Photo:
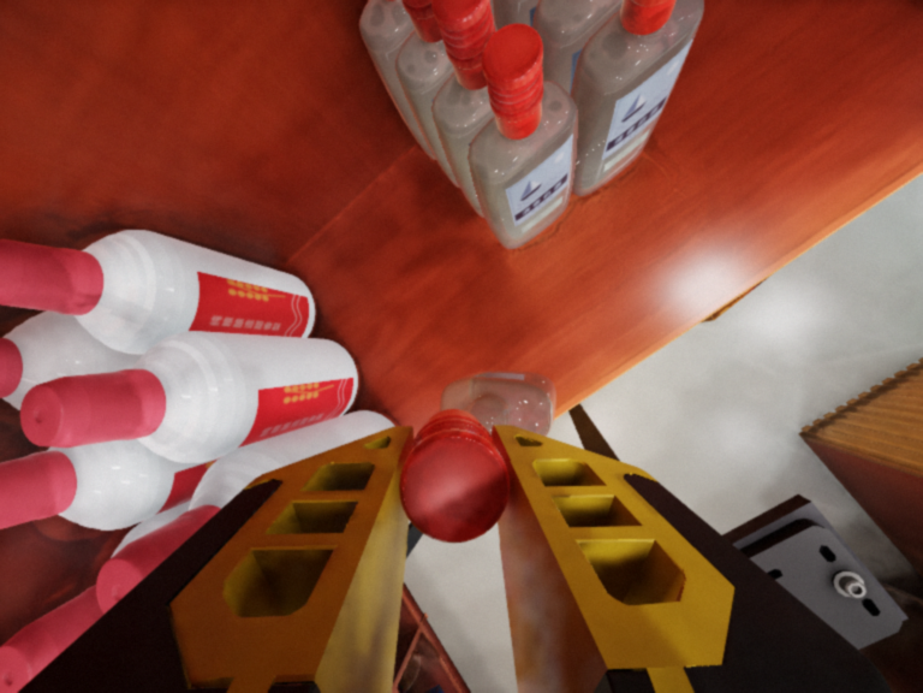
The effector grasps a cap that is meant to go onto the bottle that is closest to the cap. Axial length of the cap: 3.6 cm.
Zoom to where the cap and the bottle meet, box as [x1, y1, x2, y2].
[330, 370, 560, 600]
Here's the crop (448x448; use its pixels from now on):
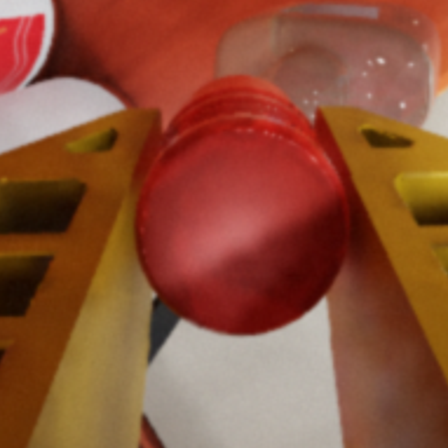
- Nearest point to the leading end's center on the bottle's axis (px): [250, 153]
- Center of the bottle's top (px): [287, 111]
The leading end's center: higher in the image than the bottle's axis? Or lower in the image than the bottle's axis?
Higher
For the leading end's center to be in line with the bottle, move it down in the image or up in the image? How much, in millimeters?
Down, 1.8 mm
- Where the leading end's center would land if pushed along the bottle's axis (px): [279, 102]
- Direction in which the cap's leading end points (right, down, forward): [-0.03, 0.03, 1.00]
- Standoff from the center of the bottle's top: 30.9 mm
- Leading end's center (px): [239, 141]
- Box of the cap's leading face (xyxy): [172, 74, 305, 208]
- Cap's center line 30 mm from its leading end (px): [241, 208]
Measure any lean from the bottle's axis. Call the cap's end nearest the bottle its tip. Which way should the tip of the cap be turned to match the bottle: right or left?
Right
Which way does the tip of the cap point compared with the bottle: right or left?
Left
